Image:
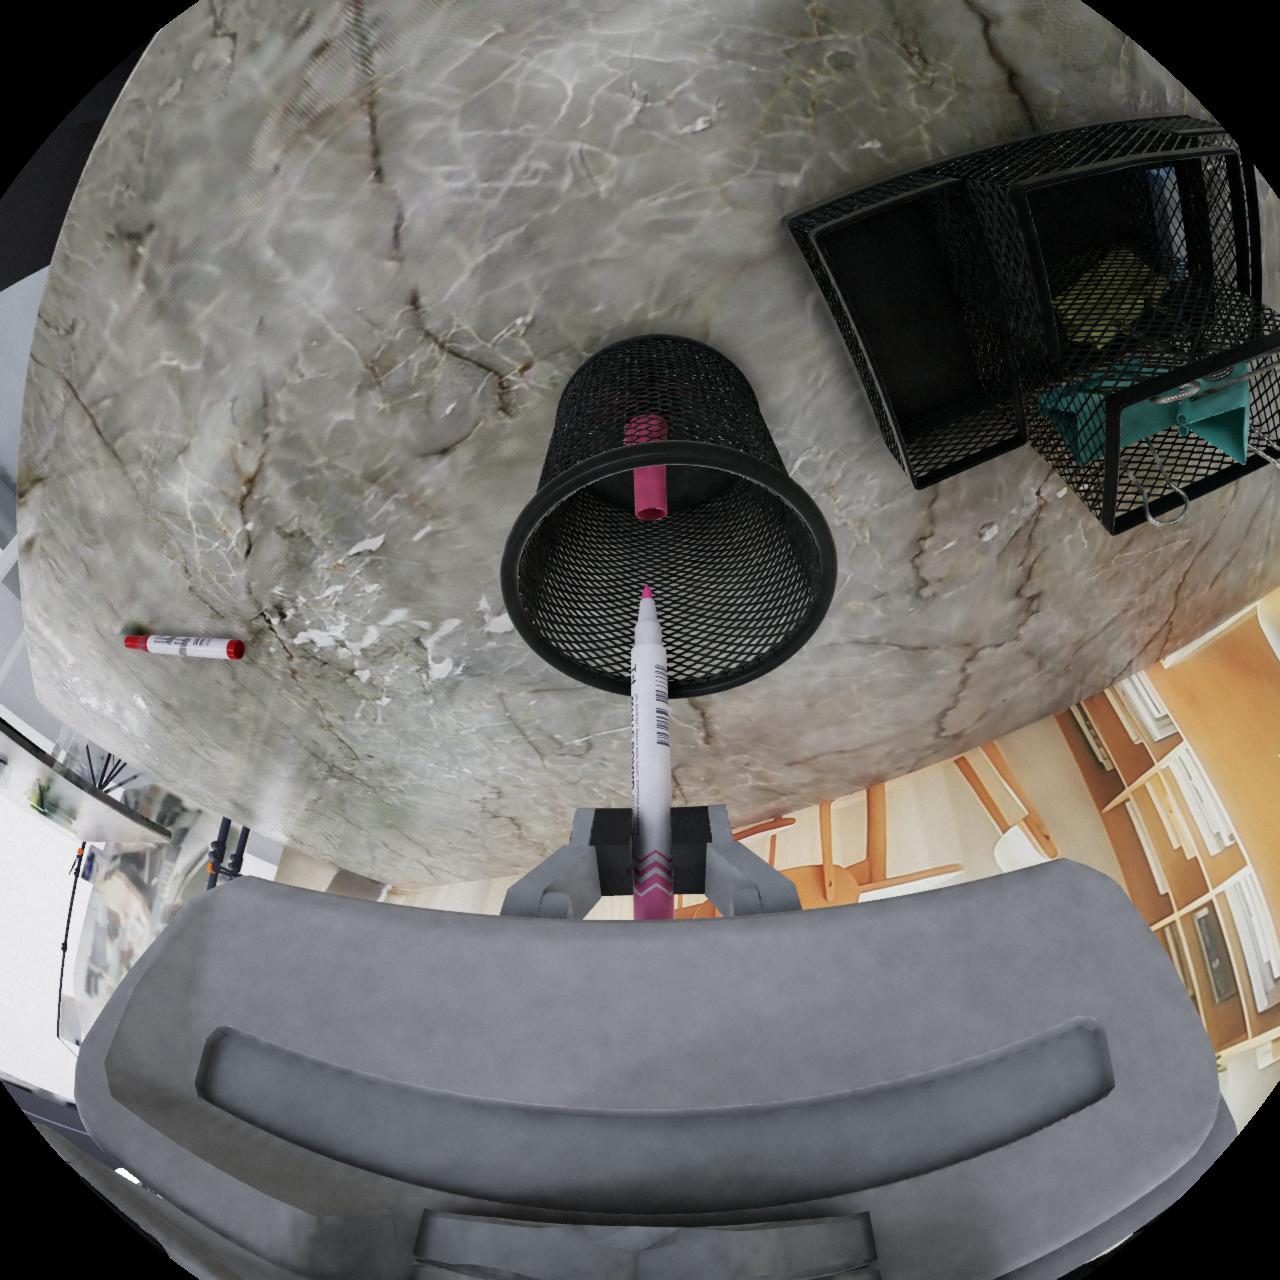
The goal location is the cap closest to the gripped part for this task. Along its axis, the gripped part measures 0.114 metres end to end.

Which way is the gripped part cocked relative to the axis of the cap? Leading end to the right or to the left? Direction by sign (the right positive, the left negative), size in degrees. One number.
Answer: 0
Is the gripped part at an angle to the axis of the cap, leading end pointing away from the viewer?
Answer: Yes
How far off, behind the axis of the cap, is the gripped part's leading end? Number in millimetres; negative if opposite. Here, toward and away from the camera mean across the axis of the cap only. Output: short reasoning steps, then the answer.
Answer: Leading end at [646, 585], cap at [651, 514]
Gap along the axis ≈ 23.3 mm
Pushed straight in, it lands at [644, 520]
Its miss has a component of 6.2 px away from the viewer
Scale that way ≈ 1.21 px/mm
Offset = 6.2 / 1.21 = 5.1 mm
So: 5.1
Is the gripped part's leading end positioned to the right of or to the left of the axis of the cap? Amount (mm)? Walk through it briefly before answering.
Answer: Leading end at [646, 585], cap at [651, 514]
Gap along the axis ≈ 23.3 mm
Pushed straight in, it lands at [644, 520]
Its miss has a component of 6.7 px to the left
Scale that way ≈ 2.97 px/mm
Offset = 6.7 / 2.97 = 2.3 mm
So: Left, 2.3 mm
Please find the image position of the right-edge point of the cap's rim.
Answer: [665, 513]
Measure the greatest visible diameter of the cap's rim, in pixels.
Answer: 28 px
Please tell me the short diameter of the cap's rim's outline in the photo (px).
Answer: 11 px
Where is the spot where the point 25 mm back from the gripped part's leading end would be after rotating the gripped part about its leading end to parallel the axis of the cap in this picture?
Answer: [649, 660]
